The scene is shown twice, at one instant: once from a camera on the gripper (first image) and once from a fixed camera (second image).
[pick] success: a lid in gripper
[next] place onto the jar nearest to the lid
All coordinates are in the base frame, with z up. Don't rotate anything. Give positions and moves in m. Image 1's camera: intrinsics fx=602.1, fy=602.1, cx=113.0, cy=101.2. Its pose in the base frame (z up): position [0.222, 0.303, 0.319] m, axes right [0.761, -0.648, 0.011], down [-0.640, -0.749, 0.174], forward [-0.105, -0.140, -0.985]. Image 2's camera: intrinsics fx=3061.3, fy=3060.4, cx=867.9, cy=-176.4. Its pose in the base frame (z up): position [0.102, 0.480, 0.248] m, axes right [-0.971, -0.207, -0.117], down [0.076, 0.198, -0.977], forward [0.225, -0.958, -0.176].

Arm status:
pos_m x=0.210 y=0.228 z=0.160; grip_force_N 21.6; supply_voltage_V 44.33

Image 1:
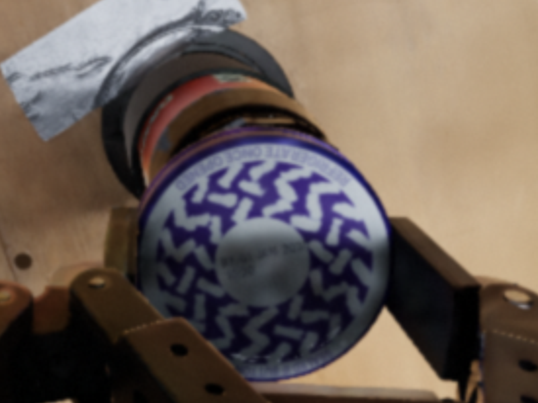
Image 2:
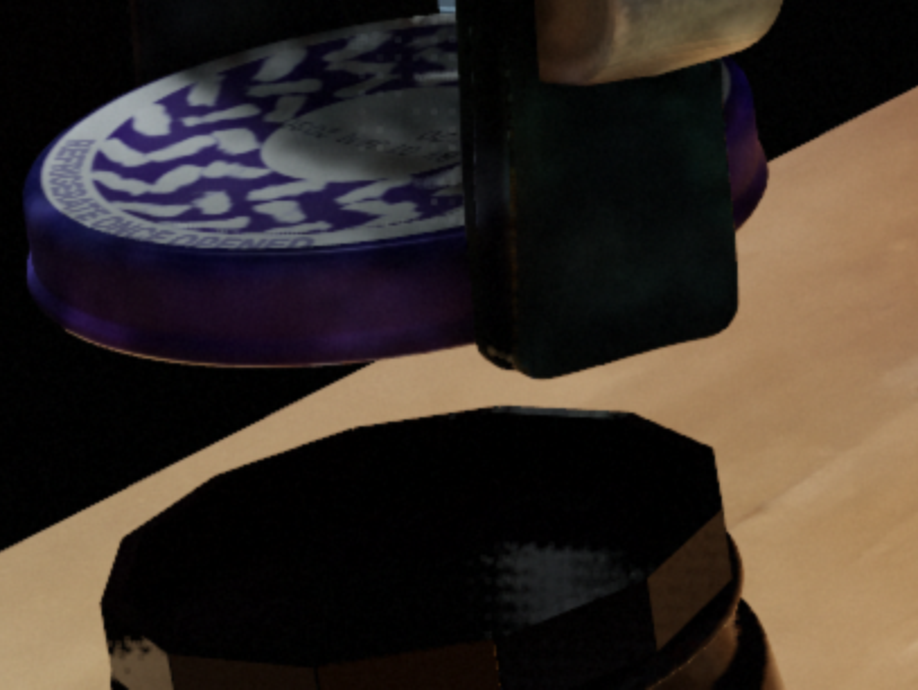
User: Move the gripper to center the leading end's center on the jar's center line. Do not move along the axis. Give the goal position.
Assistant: x=0.217 y=0.219 z=0.160
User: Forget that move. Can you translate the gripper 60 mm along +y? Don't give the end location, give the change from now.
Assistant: x=0.000 y=0.060 z=0.000
